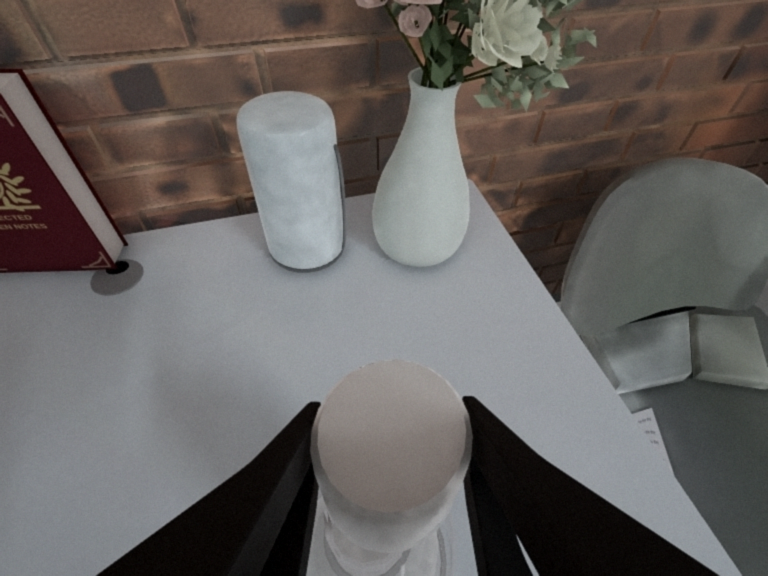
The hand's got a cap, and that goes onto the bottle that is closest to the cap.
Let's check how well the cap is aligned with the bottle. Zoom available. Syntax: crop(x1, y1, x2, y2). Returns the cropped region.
crop(270, 326, 520, 576)
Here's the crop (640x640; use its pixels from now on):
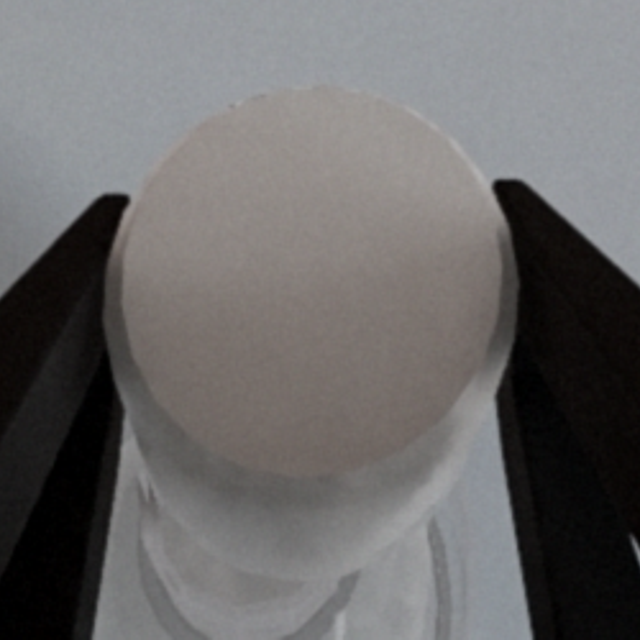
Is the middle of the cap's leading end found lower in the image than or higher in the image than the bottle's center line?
Lower
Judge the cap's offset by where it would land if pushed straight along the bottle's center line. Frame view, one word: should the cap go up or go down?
up
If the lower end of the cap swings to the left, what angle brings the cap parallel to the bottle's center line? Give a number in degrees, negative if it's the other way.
1
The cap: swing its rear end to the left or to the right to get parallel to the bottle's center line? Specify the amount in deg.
Right, 1°
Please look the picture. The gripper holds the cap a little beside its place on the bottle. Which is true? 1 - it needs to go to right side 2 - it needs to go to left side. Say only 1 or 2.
2
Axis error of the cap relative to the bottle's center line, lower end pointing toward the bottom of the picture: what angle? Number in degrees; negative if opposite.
0
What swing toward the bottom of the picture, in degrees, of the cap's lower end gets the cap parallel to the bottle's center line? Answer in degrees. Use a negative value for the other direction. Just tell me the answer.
0
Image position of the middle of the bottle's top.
[250, 484]
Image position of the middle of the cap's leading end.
[307, 373]
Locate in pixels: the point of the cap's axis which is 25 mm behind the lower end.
[310, 282]
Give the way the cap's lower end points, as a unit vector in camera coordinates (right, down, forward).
[0.00, 0.65, 0.76]
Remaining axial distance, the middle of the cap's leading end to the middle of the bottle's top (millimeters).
Unclear from nearly end-on: roughly 47 to 65 mm. A side view would settle it.
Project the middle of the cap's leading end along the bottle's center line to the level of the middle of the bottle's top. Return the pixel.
[297, 491]
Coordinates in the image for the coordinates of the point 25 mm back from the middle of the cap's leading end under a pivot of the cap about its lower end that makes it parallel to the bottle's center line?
[315, 283]
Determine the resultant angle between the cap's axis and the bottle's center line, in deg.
1°
